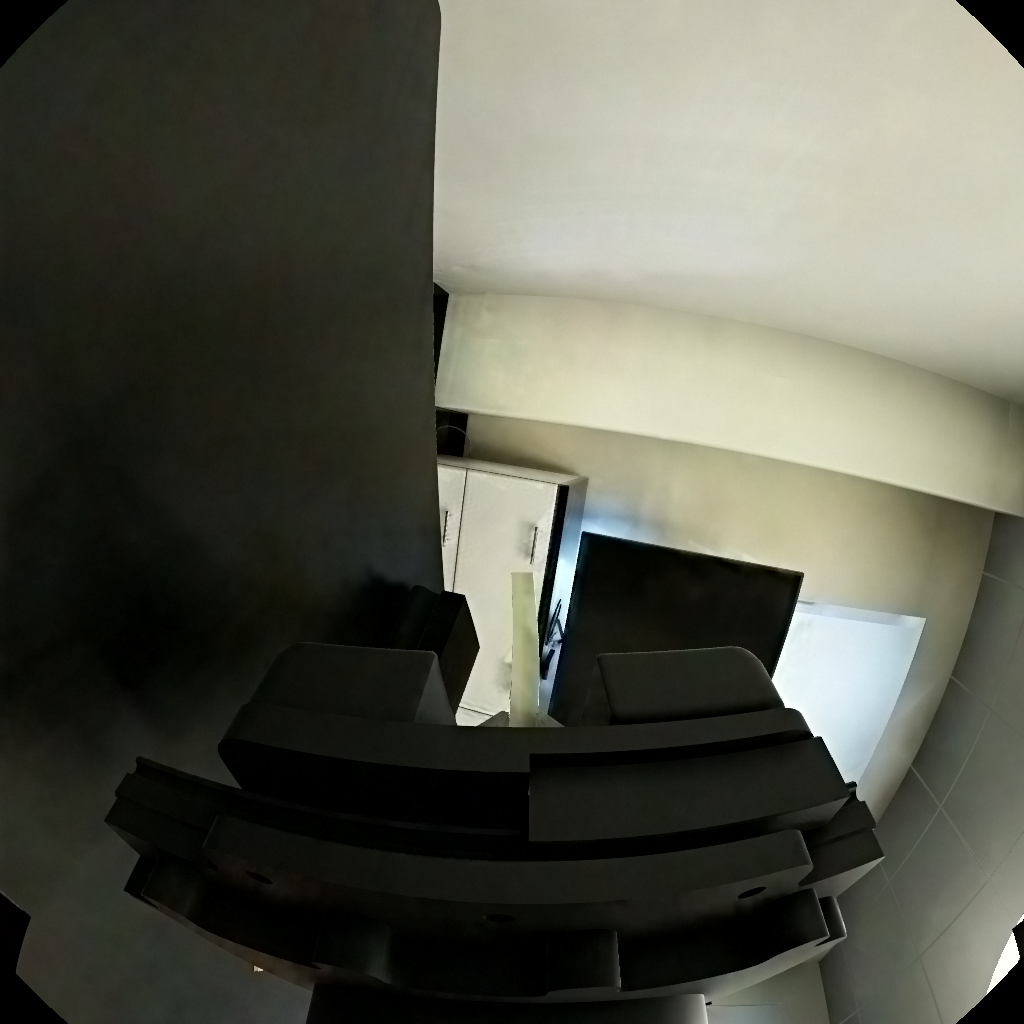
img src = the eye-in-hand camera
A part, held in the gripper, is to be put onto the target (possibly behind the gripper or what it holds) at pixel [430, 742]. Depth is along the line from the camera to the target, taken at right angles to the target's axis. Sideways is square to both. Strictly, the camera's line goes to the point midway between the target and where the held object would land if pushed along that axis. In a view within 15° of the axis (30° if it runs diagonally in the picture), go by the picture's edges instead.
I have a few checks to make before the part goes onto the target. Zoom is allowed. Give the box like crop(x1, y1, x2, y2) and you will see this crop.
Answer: crop(30, 370, 660, 1000)
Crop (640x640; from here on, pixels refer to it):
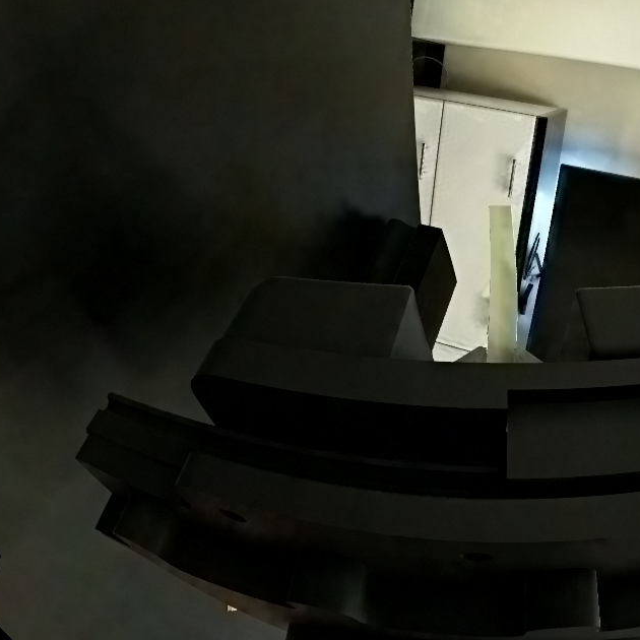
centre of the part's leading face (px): [488, 333]
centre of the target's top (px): [406, 377]
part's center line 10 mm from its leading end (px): [512, 333]
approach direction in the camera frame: [-0.96, -0.15, 0.23]
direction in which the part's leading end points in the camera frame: [-1.00, 0.00, 0.03]
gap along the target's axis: 30 mm
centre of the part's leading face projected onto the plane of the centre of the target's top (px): [421, 316]
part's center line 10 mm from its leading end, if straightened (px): [511, 338]
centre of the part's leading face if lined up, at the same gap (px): [473, 397]
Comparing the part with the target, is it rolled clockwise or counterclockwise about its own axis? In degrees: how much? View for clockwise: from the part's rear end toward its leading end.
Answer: 3 deg clockwise
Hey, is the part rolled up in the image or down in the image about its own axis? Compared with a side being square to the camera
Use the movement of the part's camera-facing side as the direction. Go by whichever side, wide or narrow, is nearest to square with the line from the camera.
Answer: up
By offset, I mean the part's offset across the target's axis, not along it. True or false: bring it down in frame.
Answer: True
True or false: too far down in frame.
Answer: False
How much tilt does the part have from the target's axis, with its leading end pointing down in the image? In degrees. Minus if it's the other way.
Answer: 13
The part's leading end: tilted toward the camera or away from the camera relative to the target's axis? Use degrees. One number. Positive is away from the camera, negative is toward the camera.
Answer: -6
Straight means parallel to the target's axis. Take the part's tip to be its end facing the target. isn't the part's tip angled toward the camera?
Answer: yes
